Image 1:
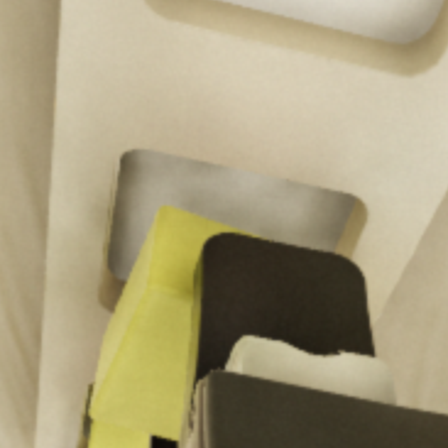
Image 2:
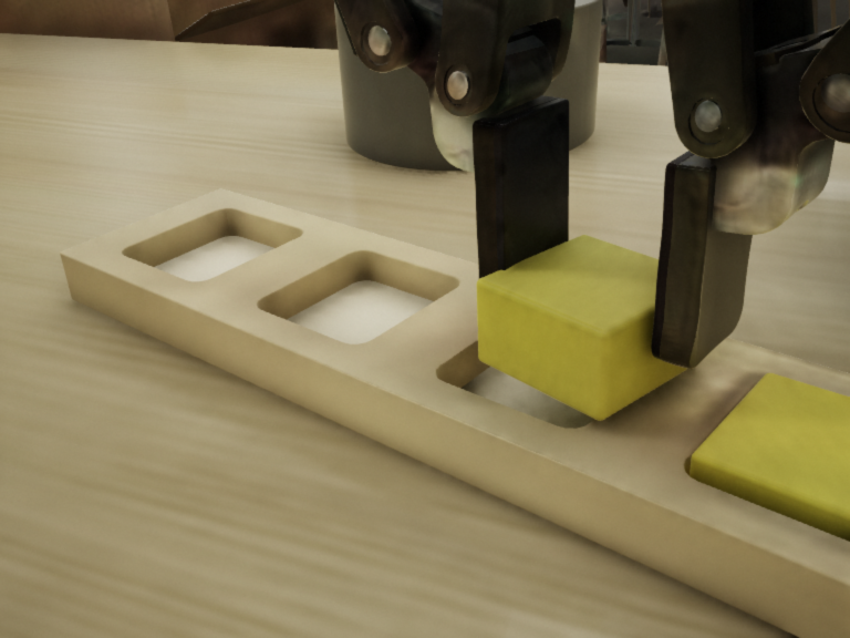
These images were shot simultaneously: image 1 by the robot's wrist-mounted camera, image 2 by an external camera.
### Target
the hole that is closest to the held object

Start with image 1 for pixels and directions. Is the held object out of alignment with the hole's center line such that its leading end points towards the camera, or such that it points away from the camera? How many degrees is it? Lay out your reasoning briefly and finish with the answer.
Leading end at (221,302)
10 mm back along its center line: (218,349)
If it were straight, that would be at (217,349)
The difference has a component of 0.3 px towards the camera
At about 4.42 px/mm, that's 0.3 / 4.42 = 0.1 mm
Its rear end leans asin(0.1 / 10) = 1° that way, so its leading end points away from the camera
Final answer: Away, 1°
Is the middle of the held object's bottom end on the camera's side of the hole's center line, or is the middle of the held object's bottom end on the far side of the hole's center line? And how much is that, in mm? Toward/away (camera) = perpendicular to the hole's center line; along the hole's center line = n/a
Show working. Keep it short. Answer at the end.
Image 1: leading end at (221,302), hole at (223,261)
Image 2: leading end at (589,361), hole at (553,359)
Let g be the gap along the axis, d the offset away from image 1's camera, and s the offset to the right in image 1
s ≈ 0.3 mm
In image 1 it looks 6.5 mm out along the axis: 0.67 g + 0.74 d = 6.5
In image 2 it looks -0.2 mm out along the axis: 0.85 g - 0.21 d + 0.47 s = -0.2
Solving: g = 1.4 mm, d = 7.5 mm
Final answer: Far side, 7.5 mm
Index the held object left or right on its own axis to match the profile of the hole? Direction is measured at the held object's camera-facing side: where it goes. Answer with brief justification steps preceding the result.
Across its leading end, its midline runs from (129,273) to (308,329)
Matched to the hole, that would run from (125,285) to (314,319)
So it's rolled about 10° right
Final answer: Left
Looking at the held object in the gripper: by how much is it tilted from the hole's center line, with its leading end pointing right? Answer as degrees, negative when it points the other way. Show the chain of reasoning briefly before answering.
Leading end at (221,302)
10 mm back along its center line: (218,349)
If it were straight, that would be at (217,349)
The difference has a component of 1.5 px right
At about 6.7 px/mm, that's 1.5 / 6.7 = 0.2 mm
Its rear end leans asin(0.2 / 10) = 1° that way, so its leading end points left
Final answer: -1
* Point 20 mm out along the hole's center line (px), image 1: (214,360)
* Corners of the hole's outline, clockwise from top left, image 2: (426,374), (533,300), (676,344), (578,433)
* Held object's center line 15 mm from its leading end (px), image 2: (592,290)
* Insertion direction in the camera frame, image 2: [0.06, 0.88, 0.48]
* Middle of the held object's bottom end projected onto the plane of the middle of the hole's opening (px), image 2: (589,367)
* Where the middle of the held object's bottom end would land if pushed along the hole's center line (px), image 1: (222,296)
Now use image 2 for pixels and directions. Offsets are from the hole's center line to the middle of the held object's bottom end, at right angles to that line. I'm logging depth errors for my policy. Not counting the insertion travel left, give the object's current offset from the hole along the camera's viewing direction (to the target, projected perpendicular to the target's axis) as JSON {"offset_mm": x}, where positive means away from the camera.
{"offset_mm": -2.6}
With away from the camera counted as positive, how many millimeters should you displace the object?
2.6 mm
